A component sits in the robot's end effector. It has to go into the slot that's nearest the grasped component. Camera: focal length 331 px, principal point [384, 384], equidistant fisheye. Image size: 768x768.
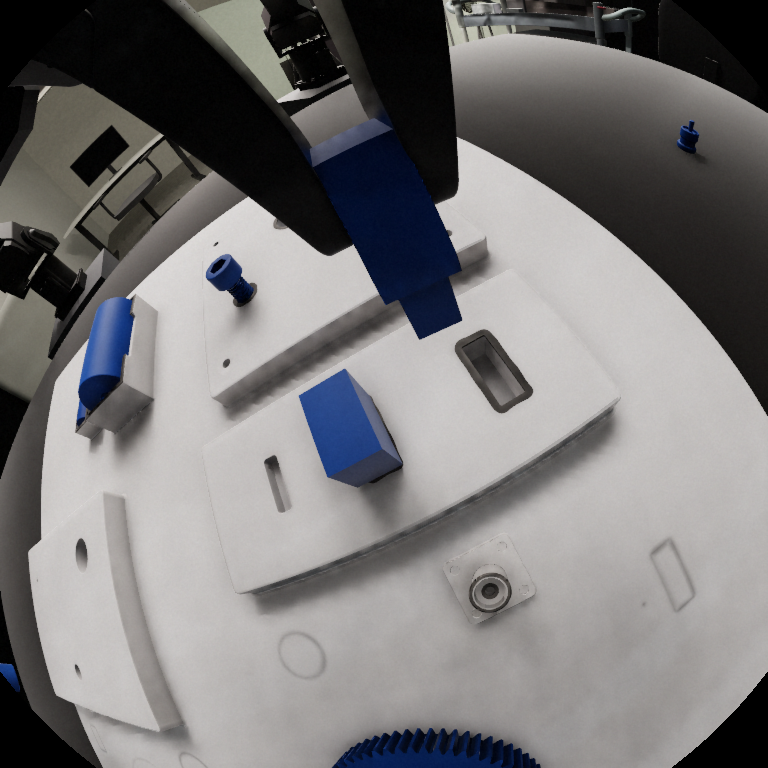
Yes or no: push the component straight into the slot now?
No. Tilt the component's top 5.0° right and 5.7° toward the camera, pivoting on its leading end. Twist it 8.1° counterclockwise, as seen from its top. Shift the component 11 mm right and 2 mm away from the camera. Then slide it straight in.

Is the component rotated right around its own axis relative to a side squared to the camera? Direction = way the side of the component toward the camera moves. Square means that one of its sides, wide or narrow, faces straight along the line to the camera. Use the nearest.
Yes
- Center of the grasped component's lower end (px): [421, 291]
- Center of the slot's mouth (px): [492, 368]
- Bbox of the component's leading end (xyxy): [388, 253, 462, 340]
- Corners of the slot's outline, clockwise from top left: [460, 347], [484, 334], [526, 391], [500, 406]
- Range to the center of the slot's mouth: 8.4 cm
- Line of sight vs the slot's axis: 26.5°
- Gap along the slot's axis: 36 mm
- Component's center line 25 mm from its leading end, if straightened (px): [369, 150]
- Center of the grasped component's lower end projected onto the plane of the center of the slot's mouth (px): [449, 383]
